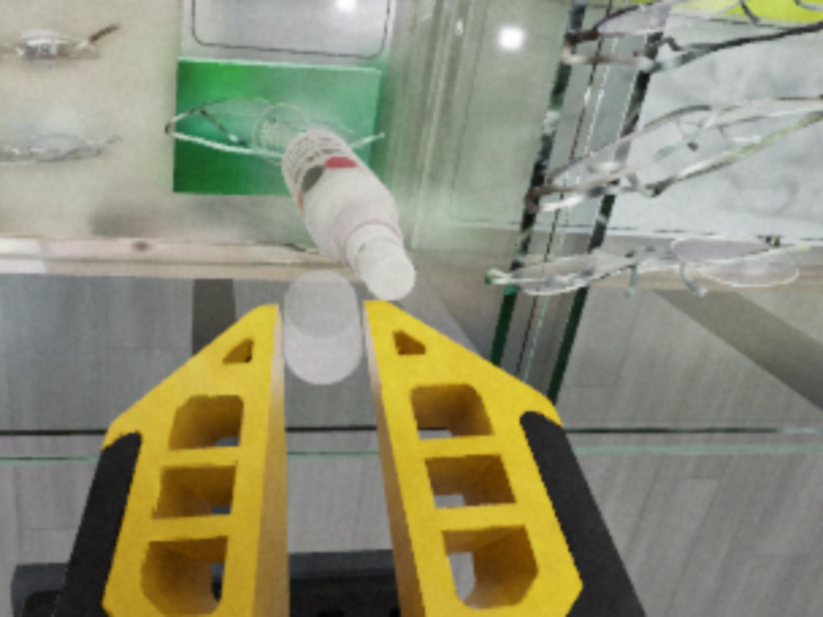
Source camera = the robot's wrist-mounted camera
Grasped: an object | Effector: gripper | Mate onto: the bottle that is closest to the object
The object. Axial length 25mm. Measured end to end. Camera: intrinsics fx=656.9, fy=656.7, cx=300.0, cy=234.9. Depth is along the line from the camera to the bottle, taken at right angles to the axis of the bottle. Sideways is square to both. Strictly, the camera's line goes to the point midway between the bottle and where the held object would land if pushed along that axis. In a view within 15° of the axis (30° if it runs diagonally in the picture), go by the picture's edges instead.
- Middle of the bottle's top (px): (392, 280)
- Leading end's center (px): (320, 304)
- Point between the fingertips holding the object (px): (318, 312)
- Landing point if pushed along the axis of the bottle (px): (310, 274)
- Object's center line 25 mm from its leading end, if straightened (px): (342, 364)
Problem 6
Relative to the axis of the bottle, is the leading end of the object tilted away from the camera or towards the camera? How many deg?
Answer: Away, 10°
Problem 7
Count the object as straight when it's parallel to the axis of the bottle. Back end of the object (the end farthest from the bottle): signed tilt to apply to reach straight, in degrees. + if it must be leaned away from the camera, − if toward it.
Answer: 10°
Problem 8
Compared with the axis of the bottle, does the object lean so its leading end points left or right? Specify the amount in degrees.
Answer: Right, 5°
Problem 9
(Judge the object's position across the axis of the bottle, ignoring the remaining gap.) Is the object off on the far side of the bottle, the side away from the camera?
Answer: No
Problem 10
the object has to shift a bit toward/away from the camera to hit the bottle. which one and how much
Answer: away, 11.8 mm
